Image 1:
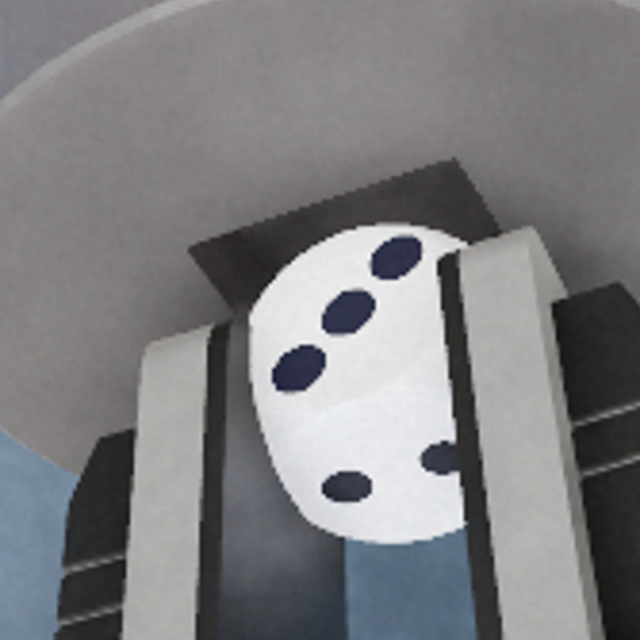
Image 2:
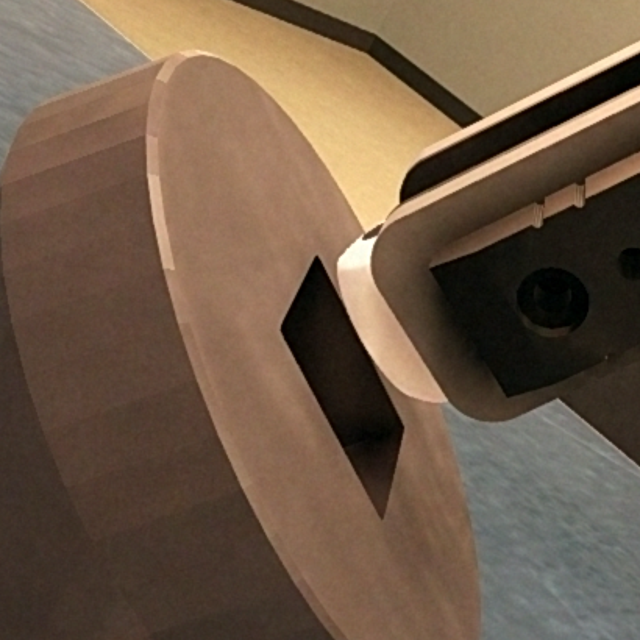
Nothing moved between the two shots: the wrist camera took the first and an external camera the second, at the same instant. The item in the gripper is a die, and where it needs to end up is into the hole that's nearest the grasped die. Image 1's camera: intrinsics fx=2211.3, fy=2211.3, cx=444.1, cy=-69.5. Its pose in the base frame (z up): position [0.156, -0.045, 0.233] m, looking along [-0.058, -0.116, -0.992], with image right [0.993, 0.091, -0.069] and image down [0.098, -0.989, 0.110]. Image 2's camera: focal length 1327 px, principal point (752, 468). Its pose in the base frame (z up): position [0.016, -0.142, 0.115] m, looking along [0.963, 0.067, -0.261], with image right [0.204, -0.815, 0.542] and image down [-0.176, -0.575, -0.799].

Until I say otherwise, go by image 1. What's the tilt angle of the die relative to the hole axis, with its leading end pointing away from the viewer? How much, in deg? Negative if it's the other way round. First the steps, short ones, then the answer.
If it were straight, the die would be seen about 53° from end-on
It's seen about 47° from end-on
Its back end leans 53 - 47 = 6° toward the viewer, so its leading end points away from the viewer
So: 6
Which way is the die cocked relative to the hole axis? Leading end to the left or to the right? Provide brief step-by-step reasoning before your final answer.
Leading end at (388, 298)
10 mm back along its center line: (392, 401)
If it were straight, that would be at (401, 409)
The difference has a component of 7.4 px to the left
At about 13.77 px/mm, that's 7.4 / 13.77 = 0.5 mm
Its back end leans asin(0.5 / 10) = 3° that way, so its leading end points to the right
So: Right
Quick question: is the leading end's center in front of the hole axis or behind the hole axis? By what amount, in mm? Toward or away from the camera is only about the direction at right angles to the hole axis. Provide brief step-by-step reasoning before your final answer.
Image 1: leading end at (388, 298), hole at (373, 282)
Image 2: leading end at (380, 327), hole at (348, 383)
Let g be the gap along the axis, d the offset away from image 1's camera, and s the offset to the right in image 1
s ≈ 1.0 mm
In image 1 it looks 1.3 mm out along the axis: 0.8 g + 0.6 d = 1.3
In image 2 it looks -4.4 mm across the axis (down is positive): 1.0 d - 0.03 s = -4.4
Solving: g = 4.9 mm, d = -4.4 mm
So: 4.4 mm in front
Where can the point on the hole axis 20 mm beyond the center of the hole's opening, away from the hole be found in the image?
(398, 503)
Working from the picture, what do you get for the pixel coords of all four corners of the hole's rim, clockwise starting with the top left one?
(183, 247), (456, 156), (552, 315), (299, 395)
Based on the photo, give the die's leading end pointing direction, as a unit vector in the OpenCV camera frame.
[-0.05, -0.61, 0.79]
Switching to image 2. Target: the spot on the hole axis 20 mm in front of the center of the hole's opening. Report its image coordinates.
(528, 321)
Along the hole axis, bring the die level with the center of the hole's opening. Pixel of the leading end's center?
(335, 342)
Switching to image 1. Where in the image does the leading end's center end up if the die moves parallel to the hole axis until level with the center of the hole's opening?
(382, 246)
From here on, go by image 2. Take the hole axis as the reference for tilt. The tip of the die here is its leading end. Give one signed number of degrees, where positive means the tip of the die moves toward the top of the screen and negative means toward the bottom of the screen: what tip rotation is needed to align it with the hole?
6
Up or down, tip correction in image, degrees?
Up 6°
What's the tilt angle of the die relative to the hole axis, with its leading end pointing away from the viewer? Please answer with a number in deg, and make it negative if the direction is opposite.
3
